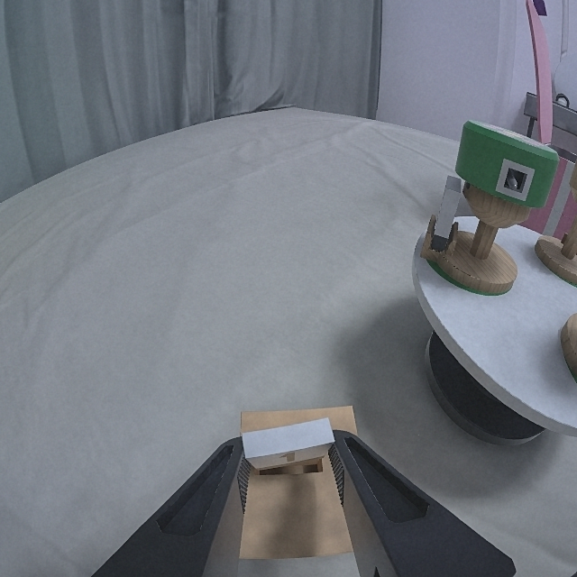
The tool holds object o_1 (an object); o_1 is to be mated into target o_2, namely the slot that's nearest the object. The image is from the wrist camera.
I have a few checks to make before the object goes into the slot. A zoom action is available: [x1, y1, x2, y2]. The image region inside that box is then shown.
[220, 370, 360, 510]
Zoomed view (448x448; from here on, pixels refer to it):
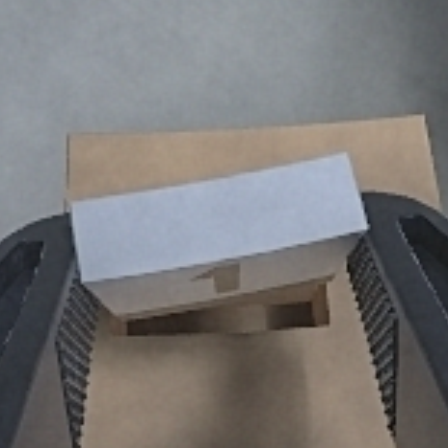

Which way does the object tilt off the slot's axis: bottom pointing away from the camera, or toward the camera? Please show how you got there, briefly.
Bottom at (221, 275)
30 mm back along its center line: (218, 229)
If it were straight, that would be at (217, 183)
The difference has a component of 44.3 px toward the camera
At about 9.38 px/mm, that's 44.3 / 9.38 = 4.7 mm
Its top leans asin(4.7 / 30) = 9° that way, so its bottom points away from the camera
=> Away

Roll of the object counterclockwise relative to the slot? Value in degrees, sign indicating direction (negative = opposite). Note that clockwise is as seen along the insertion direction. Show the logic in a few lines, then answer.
Across its bottom, its midline runs from (117, 292) to (323, 254)
Matched to the slot, that would run from (116, 278) to (326, 268)
So it's rolled about 8° counterclockwise
=> 8

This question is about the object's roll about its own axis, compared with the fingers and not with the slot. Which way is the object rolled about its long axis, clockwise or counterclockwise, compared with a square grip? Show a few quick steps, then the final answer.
Across its bottom, its midline runs from (117, 292) to (323, 254)
Square in the fingers, that would run from (116, 279) to (325, 267)
So it's rolled about 8° counterclockwise
=> Counterclockwise

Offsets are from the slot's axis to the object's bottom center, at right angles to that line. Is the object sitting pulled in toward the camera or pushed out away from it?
Pushed out away from the camera, 1.5 mm.

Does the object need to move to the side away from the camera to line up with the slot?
No
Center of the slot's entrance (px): (219, 299)
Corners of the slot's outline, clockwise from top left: (110, 268), (323, 258), (330, 325), (110, 335)
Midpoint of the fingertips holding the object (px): (222, 248)
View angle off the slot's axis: 16 degrees
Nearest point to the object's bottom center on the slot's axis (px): (218, 286)
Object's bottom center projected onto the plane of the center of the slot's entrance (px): (221, 288)
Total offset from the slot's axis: 1.6 mm
